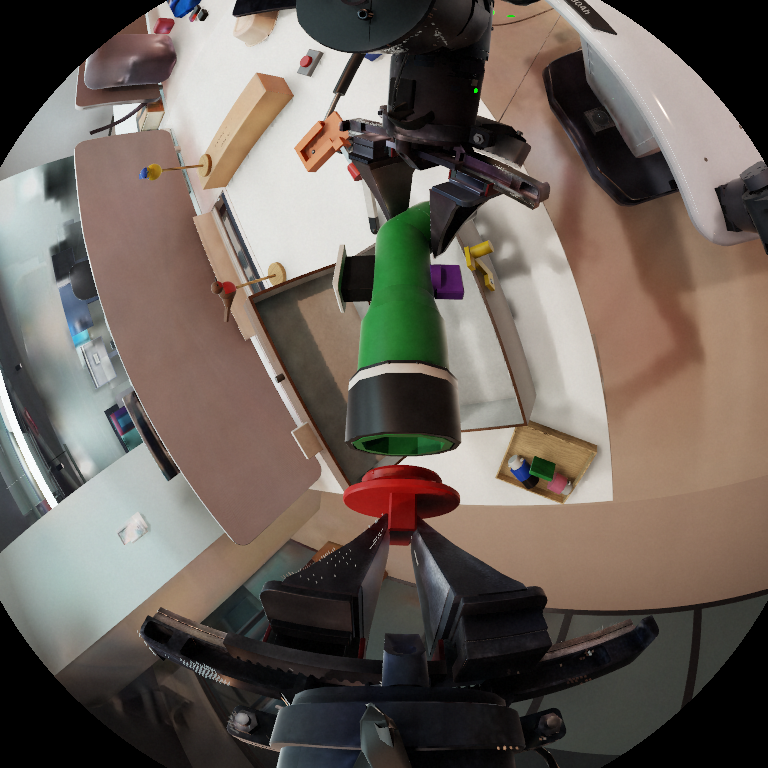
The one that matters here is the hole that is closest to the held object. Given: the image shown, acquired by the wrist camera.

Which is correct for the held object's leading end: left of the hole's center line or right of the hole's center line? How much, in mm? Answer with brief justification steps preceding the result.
Leading end at [402, 480], hole at [402, 446]
Gap along the axis ≈ 18.3 mm
Pushed straight in, it lands at [402, 445]
Its miss has a component of 0.4 px left
Scale that way ≈ 1.89 px/mm
Offset = 0.4 / 1.89 = 0.2 mm
=> left, 0.2 mm
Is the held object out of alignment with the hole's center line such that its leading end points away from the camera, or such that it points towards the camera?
away
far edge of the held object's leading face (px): [401, 493]
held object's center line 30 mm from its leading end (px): [400, 537]
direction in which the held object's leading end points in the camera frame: [0.05, -0.77, 0.64]
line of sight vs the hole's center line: 78°
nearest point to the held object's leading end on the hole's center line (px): [402, 480]
